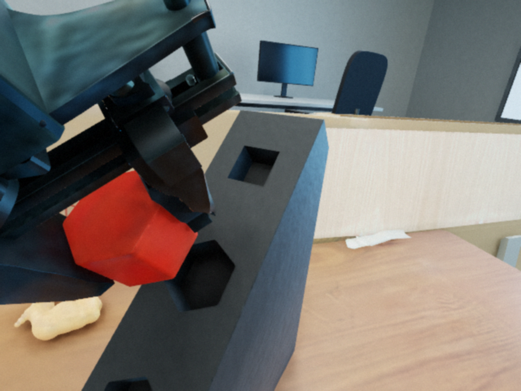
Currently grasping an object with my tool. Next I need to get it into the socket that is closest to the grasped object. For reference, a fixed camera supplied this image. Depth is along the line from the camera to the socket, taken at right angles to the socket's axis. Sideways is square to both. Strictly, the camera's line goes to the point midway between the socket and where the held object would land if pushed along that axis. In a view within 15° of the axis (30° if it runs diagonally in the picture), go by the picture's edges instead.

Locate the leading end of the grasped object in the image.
(155, 243)
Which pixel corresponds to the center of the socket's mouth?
(198, 273)
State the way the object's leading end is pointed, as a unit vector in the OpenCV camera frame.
[0.22, 0.50, 0.84]
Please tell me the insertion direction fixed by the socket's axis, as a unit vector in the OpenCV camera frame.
[0.29, 0.49, 0.82]
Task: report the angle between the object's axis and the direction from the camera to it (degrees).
38 degrees
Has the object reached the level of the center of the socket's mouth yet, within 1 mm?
No
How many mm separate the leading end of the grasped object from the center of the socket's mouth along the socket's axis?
31.8 mm
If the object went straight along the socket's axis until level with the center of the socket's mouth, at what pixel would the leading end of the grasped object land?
(193, 268)
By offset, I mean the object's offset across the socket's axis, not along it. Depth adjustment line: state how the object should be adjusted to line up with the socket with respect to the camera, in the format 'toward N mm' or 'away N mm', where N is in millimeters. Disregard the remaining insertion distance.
toward 3.9 mm
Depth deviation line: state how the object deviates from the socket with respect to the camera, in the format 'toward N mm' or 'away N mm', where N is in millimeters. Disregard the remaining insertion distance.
away 3.9 mm
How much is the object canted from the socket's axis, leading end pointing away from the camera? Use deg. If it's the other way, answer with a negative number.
3
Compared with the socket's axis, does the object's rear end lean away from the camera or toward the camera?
Toward
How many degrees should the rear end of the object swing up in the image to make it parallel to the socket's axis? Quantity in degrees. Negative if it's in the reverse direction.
-2
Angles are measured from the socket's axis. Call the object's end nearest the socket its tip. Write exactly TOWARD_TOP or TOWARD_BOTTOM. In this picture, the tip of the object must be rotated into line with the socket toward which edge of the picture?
TOWARD_TOP
